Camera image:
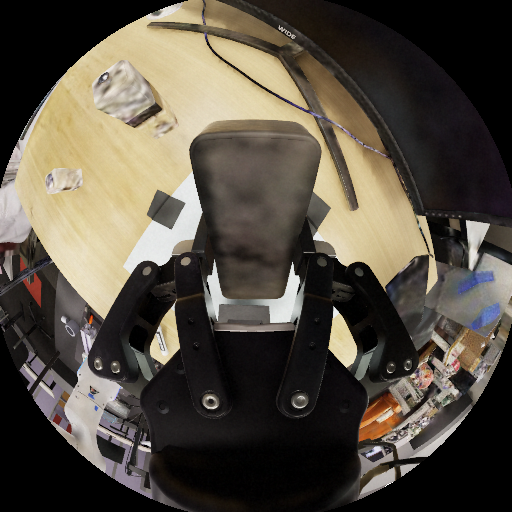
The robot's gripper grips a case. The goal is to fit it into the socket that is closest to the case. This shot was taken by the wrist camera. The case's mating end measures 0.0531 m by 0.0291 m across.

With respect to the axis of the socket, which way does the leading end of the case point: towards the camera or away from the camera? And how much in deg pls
away, 2°

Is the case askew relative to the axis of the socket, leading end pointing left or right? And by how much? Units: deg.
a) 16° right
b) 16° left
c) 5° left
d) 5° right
d

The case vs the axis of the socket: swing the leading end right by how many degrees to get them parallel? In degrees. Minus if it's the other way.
-5

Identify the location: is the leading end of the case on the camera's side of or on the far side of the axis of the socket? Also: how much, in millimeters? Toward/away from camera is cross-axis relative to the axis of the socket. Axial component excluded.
camera's side, 1.0 mm
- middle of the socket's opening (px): (245, 329)
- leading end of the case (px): (252, 285)
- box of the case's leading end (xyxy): [228, 272, 277, 300]
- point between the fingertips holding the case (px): (253, 216)
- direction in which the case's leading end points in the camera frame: [-0.02, 0.64, 0.77]

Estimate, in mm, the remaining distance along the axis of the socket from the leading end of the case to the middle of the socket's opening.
Unclear at this size: roughly 122 to 151 mm. A closer look would help.
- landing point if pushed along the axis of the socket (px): (244, 329)
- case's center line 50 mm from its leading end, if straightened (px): (260, 247)
